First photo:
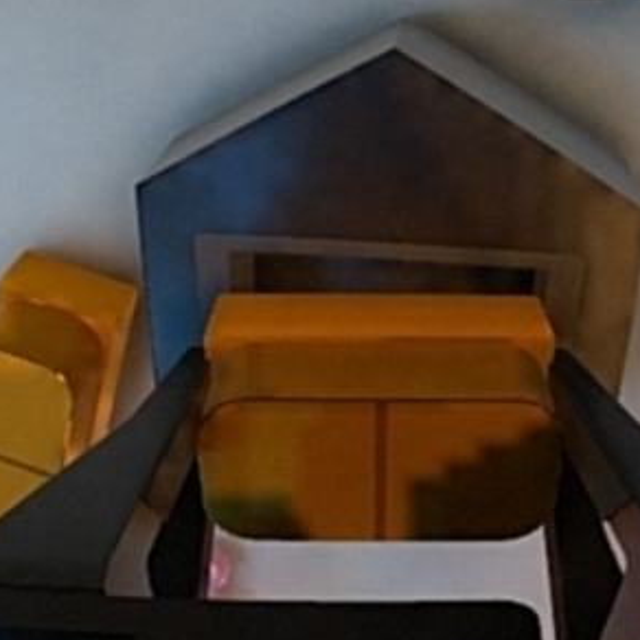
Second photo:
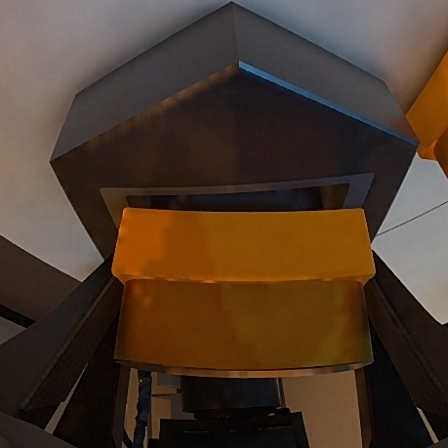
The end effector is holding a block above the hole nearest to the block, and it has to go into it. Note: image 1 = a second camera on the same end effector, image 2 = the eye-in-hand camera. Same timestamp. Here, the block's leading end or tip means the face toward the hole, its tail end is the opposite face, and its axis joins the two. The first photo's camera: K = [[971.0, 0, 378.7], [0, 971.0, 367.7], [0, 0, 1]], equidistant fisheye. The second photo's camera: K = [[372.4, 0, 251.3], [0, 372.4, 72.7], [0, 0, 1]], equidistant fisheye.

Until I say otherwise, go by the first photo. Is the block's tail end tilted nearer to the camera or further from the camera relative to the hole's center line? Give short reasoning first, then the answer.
If it were straight, the block would be seen about 32° from end-on
It's seen about 27° from end-on
Its tail end leans 32 - 27 = 5° nearer to the camera, so its leading end points further from the camera
Answer: Nearer

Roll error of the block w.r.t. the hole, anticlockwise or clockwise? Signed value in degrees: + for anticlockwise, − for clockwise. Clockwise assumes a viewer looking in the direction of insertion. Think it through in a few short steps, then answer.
Across its leading end, its midline runs from [222, 363] to [533, 365]
Matched to the hole, that would run from [222, 361] to [532, 368]
So it's rolled about 1° anticlockwise
Answer: +1

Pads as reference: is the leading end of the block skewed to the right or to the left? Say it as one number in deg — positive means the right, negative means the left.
+1

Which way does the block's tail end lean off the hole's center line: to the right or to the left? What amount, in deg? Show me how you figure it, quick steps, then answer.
Leading end at [378, 364]
30 mm back along its center line: [379, 444]
If it were straight, that would be at [363, 456]
The difference has a component of 13.9 px to the right
At about 5.79 px/mm, that's 13.9 / 5.79 = 2.4 mm
Its tail end leans asin(2.4 / 30) = 5° that way, so its leading end points to the left
Answer: Right, 5°

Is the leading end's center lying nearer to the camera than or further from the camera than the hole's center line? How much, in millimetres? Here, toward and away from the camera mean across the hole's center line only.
Further, 4.0 mm
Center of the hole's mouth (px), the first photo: [384, 329]
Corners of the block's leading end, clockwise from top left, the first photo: [217, 292], [539, 295], [526, 431], [227, 430]
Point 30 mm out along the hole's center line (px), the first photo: [371, 413]
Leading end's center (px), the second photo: [243, 237]
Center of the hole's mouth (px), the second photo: [239, 223]
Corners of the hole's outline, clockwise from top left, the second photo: [124, 195], [350, 182], [331, 238], [146, 249]
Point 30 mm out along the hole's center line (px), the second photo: [248, 315]
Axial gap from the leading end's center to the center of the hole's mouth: 7.3 mm
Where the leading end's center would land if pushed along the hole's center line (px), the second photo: [241, 216]
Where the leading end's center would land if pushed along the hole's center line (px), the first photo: [381, 346]

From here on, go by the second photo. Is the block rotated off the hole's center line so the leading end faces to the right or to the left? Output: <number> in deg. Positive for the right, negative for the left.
+5

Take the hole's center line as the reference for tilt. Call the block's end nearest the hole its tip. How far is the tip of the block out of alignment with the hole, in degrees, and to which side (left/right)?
5 degrees, right
